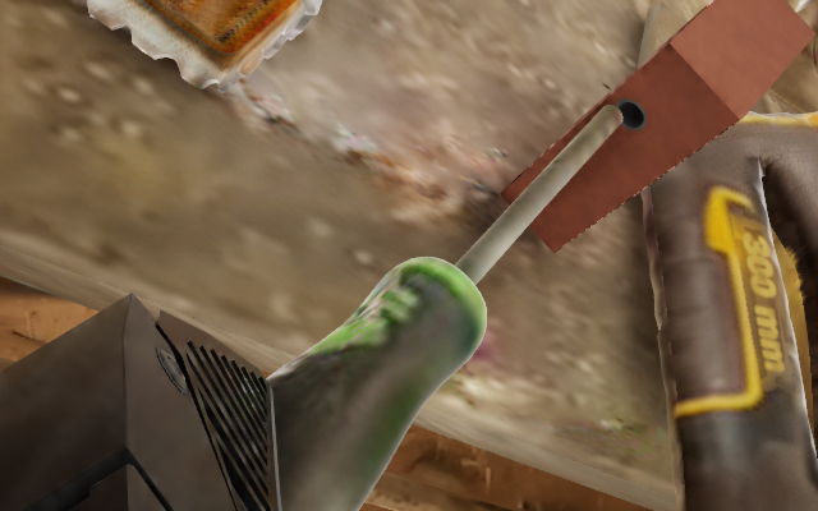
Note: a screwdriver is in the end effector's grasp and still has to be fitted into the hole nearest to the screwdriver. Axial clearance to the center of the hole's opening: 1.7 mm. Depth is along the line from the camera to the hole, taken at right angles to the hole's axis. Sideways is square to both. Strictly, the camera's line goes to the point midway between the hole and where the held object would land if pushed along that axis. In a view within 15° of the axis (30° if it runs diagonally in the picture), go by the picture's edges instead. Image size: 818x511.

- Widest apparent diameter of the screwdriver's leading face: 24 px
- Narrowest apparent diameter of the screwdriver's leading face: 19 px
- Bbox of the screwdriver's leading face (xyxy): [602, 103, 624, 124]
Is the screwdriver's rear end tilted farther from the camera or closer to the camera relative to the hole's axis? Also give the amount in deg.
Closer, 1°
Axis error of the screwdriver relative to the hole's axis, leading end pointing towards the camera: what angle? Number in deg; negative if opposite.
-1
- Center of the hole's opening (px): (630, 114)
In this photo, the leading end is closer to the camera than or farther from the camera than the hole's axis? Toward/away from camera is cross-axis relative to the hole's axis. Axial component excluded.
Farther
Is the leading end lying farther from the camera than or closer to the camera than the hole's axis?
Farther
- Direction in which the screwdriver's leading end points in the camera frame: [0.60, -0.56, 0.58]
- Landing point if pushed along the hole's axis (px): (617, 110)
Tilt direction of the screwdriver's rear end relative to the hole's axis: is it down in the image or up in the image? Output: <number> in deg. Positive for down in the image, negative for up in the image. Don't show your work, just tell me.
1
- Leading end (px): (613, 113)
